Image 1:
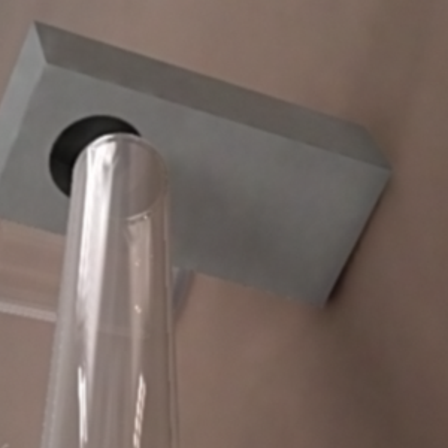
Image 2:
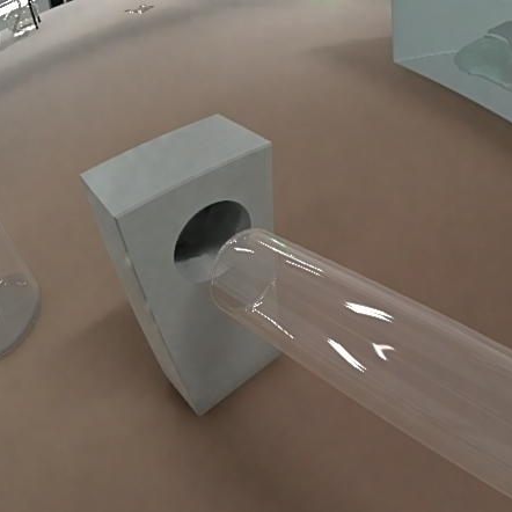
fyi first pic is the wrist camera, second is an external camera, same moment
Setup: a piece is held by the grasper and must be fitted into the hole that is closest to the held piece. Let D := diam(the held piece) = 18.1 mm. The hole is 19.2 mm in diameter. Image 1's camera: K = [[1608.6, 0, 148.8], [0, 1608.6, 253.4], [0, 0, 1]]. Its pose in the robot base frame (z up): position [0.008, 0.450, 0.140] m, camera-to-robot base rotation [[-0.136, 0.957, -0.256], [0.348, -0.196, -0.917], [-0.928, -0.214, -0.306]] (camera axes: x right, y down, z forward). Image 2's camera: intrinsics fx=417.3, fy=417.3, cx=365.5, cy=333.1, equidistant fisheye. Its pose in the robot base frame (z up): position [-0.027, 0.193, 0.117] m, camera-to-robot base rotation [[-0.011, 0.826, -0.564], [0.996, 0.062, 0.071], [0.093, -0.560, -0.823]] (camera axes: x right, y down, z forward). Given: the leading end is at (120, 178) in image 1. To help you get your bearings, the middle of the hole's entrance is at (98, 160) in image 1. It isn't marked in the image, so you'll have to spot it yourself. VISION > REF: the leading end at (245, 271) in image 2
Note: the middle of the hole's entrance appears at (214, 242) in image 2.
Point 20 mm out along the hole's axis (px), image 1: (113, 208)

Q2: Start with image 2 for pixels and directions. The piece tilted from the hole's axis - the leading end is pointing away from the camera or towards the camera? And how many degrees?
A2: Away, 8.9°

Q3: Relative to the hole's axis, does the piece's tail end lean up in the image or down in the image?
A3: Up

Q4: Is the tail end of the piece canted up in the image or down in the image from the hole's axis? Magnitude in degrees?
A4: Up, 7.9°

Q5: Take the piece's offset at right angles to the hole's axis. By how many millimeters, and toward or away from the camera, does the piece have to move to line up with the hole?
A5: 3 mm toward the camera.

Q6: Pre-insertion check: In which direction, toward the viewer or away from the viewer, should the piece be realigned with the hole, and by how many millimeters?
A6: Toward the viewer, 3 mm
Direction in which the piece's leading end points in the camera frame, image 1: [0.00, -0.39, 0.92]
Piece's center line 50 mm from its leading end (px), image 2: (471, 400)
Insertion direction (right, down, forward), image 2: [-0.74, -0.60, 0.32]
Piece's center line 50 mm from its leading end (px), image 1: (116, 286)
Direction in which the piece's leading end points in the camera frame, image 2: [-0.78, -0.44, 0.45]
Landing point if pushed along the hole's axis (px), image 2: (221, 249)
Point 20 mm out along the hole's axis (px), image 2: (275, 296)
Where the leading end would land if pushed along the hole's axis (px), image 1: (113, 157)

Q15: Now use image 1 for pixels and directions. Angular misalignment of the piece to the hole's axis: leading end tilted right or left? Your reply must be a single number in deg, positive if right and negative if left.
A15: +7.2

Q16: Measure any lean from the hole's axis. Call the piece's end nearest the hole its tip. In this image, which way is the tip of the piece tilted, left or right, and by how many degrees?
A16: Right, 7.2 degrees
